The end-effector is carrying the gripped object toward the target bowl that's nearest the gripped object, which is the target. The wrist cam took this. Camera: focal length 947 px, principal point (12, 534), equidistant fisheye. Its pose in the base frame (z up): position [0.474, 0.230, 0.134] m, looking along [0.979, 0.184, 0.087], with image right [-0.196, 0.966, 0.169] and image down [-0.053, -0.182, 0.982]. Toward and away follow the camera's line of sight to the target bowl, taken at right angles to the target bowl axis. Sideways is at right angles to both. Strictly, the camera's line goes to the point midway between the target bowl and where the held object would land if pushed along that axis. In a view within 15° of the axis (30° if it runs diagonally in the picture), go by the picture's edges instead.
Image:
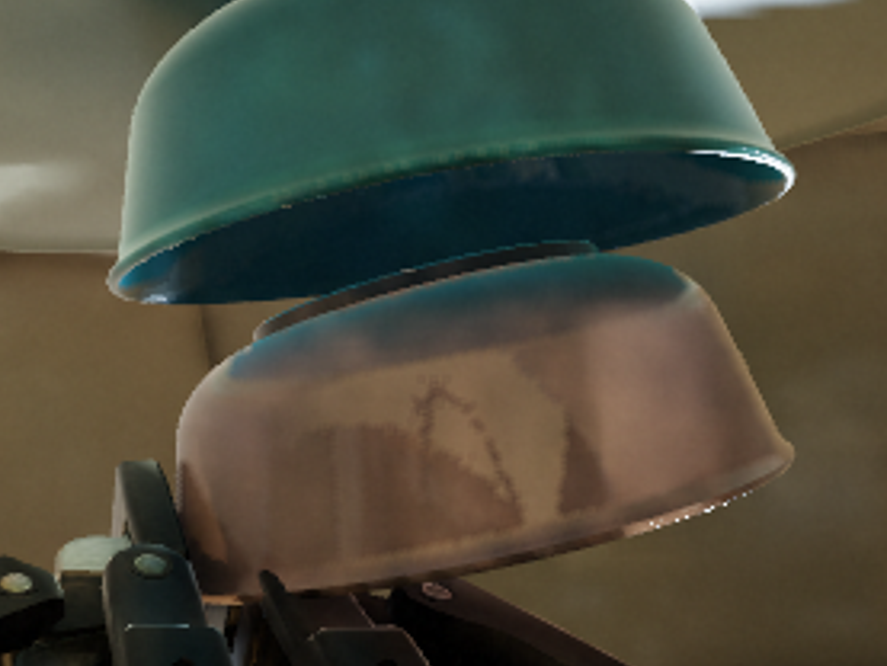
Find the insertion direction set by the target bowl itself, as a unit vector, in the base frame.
[0.00, 0.00, -1.00]
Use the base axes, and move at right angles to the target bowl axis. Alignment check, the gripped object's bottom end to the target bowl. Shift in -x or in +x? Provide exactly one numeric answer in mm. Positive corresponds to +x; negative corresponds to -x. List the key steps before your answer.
Move right ≈ 6.6 mm, along [-0.63, 0.78, 0.00]
Move away from the camera ≈ -11.8 mm, along [0.78, 0.63, 0.00]
x: 6.6 × -0.63 + -11.8 × 0.78 = -13.4 mm
So: -13.4
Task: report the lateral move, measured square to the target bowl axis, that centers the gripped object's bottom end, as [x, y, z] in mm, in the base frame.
[-13.4, -2.2, 0.0]
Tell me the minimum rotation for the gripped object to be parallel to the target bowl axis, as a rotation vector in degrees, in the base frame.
[3, 4, 0]
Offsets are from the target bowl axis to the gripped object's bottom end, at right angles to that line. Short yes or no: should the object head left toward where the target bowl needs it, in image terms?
No
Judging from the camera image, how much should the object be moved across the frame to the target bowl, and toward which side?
6.6 mm toward the right
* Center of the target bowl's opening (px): (452, 240)
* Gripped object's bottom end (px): (424, 290)
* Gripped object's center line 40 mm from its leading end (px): (477, 511)
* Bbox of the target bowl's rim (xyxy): [120, 149, 780, 303]
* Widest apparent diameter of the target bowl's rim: 668 px
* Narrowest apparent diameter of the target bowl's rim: 109 px
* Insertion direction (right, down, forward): [-0.17, -0.98, -0.09]
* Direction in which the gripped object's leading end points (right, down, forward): [-0.24, -0.97, -0.03]
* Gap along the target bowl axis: 6.3 mm
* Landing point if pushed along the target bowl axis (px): (417, 255)
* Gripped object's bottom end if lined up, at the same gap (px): (460, 278)
